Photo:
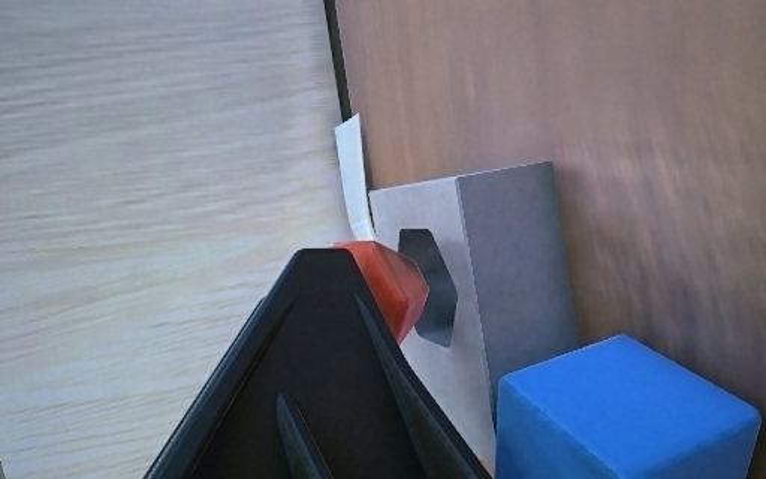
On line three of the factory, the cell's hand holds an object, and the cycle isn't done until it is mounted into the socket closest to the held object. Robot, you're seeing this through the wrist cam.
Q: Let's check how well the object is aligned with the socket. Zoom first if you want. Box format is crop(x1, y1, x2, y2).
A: crop(300, 190, 500, 390)
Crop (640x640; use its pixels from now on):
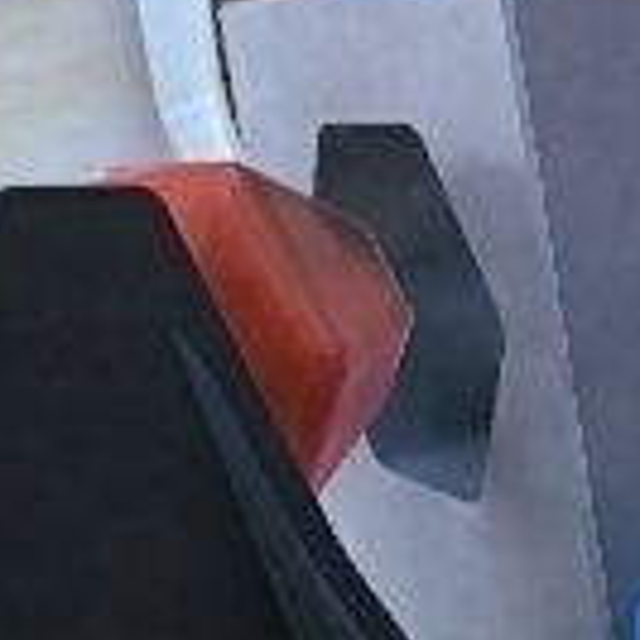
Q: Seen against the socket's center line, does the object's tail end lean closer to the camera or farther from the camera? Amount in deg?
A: Closer, 21 degrees
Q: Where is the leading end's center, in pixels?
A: (337, 311)
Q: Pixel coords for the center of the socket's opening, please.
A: (395, 306)
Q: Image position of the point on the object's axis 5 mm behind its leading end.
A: (289, 324)
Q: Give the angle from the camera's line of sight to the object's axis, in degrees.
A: 46 degrees
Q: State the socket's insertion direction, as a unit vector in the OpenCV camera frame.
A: [0.90, -0.19, 0.38]
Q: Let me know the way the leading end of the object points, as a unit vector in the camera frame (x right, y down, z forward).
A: [0.72, -0.12, 0.68]
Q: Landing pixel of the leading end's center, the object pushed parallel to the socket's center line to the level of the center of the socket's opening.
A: (391, 298)
